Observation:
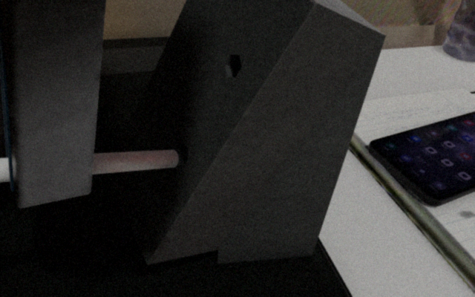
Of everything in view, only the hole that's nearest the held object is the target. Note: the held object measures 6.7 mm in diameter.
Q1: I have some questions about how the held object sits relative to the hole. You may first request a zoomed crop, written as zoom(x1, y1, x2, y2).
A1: zoom(100, 80, 220, 200)
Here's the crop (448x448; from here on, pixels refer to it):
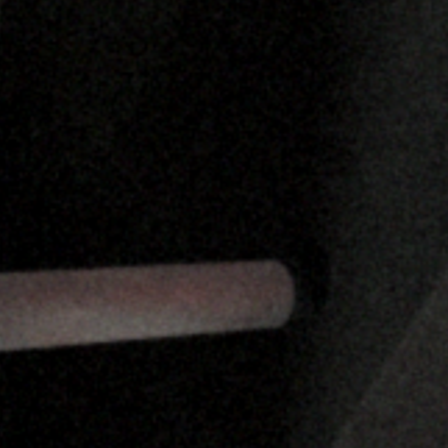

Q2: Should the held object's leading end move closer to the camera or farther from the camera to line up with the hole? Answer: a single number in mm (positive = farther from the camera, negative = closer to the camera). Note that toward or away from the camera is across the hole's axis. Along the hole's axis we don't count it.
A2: -1.5

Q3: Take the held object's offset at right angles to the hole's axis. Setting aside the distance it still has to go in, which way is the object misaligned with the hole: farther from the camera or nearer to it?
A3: Farther

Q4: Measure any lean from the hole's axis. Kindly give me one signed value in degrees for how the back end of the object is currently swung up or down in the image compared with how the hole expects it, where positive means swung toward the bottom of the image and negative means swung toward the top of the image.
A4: +3°

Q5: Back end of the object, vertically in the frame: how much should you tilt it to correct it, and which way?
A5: 3°, up

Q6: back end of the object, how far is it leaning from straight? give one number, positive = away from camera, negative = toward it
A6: +2°
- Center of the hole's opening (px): [306, 277]
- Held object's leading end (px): [278, 293]
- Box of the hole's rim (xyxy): [282, 236, 330, 318]
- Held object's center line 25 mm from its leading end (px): [39, 309]
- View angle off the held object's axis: 58°
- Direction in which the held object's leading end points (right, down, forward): [0.75, -0.04, 0.66]
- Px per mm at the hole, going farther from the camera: 5.7
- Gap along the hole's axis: 2.3 mm
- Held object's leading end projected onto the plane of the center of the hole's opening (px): [297, 293]
